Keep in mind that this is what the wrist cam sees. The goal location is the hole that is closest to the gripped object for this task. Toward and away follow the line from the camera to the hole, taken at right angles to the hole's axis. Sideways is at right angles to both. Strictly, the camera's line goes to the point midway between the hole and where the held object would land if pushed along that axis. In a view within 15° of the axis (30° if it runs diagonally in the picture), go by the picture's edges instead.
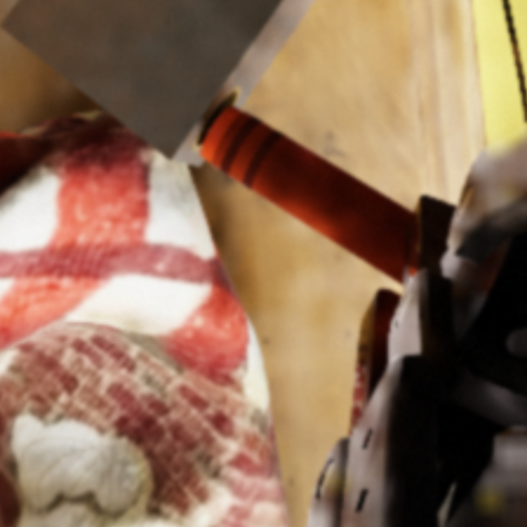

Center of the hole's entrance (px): [217, 118]
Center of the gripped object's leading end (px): [215, 129]
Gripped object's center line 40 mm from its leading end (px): [392, 239]
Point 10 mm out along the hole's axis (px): [255, 147]
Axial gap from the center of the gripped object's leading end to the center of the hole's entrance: 0.29 cm
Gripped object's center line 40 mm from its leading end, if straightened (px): [382, 256]
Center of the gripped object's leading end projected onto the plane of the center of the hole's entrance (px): [204, 121]

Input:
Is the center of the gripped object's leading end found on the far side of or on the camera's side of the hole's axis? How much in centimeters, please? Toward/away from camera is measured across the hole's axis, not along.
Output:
Camera's side, 0.52 cm

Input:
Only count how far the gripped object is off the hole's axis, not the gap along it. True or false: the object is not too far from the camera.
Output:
True

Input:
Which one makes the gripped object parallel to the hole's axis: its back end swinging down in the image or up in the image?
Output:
Down
